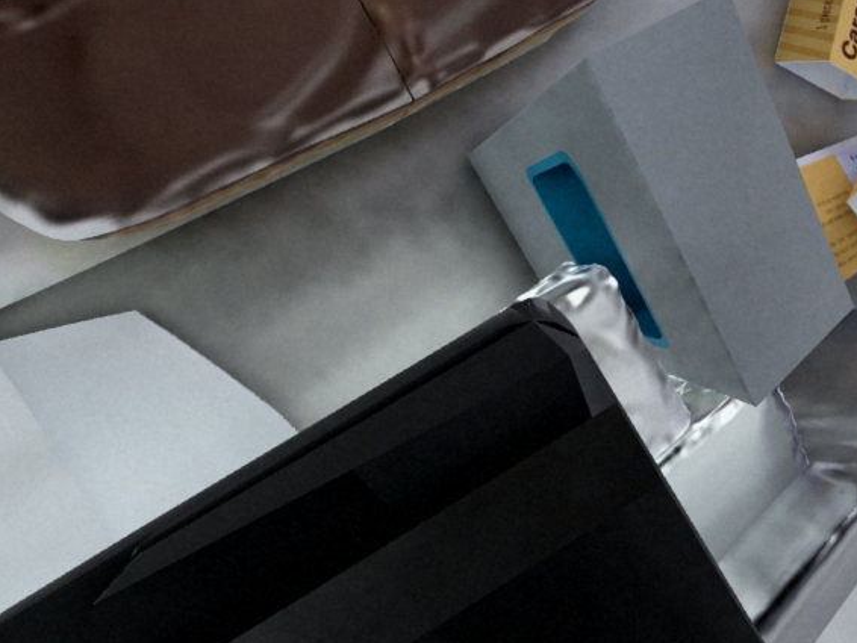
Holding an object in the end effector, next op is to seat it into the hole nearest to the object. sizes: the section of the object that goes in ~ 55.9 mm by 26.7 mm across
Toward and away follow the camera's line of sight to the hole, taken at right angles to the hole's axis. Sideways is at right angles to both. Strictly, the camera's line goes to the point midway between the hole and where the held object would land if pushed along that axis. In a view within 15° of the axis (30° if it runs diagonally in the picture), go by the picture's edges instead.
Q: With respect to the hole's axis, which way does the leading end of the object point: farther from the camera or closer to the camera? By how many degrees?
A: 2° closer
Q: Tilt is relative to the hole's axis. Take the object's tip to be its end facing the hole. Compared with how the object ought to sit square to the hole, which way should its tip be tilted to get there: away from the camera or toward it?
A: Away from the camera
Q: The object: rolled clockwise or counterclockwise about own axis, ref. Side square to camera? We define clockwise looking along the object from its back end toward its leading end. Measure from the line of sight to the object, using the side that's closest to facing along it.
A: Clockwise
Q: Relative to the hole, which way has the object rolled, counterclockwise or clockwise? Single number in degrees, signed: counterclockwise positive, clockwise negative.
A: -1
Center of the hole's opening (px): (594, 255)
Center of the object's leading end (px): (633, 336)
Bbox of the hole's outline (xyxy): [529, 159, 666, 342]
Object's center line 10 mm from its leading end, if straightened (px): (609, 357)
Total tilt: 2°
